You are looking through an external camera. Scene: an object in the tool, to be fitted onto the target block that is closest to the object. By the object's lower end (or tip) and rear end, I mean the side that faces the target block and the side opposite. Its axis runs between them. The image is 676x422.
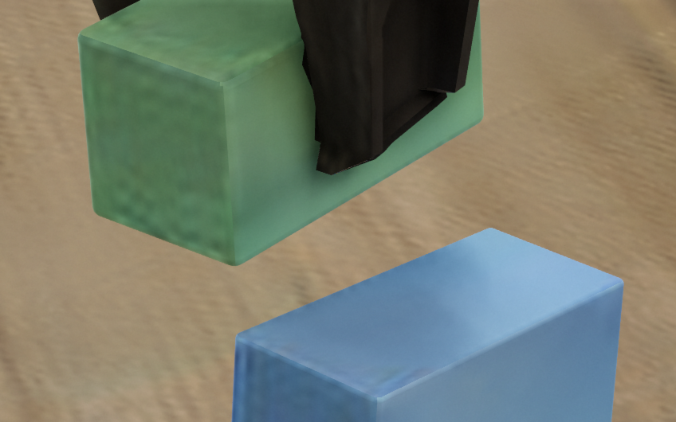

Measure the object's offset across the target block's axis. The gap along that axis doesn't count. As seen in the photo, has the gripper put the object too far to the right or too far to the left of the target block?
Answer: It has put it too far to the left.
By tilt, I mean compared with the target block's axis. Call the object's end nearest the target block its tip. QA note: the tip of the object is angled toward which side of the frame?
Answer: Right
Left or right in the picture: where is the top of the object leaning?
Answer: Left
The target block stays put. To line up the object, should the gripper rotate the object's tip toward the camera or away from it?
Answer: Rotate the tip 3.6° toward the camera.
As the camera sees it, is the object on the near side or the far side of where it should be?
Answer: the far side
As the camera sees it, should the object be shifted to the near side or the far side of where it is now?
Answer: the near side
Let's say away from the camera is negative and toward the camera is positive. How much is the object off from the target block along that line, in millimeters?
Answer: -10.4 mm
